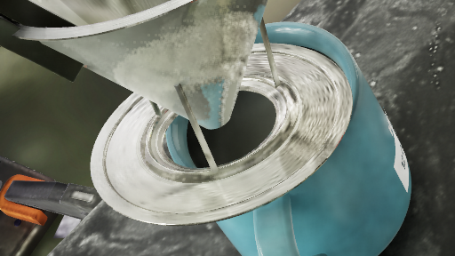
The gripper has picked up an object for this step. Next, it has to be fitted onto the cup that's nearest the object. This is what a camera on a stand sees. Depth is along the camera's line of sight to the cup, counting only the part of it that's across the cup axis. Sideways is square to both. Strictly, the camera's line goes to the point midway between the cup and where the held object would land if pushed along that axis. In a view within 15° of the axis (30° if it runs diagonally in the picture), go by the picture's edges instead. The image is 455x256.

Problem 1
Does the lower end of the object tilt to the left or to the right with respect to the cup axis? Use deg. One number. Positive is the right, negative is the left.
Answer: -10
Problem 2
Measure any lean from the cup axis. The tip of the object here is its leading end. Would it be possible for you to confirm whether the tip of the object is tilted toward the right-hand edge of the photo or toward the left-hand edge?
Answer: It is tilted toward the left-hand edge.
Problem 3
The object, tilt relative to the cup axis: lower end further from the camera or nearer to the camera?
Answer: Nearer
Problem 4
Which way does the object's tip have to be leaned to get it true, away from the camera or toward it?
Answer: Away
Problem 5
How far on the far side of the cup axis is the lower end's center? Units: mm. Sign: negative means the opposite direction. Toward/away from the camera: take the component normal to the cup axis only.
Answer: -19.1
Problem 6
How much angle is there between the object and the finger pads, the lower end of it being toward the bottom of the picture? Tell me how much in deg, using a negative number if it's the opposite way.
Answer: +32
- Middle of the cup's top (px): (258, 101)
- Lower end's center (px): (219, 129)
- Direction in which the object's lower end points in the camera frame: [0.29, 0.75, 0.59]
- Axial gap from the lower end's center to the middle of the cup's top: 20.0 mm
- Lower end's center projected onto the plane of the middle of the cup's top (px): (240, 158)
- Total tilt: 16 deg
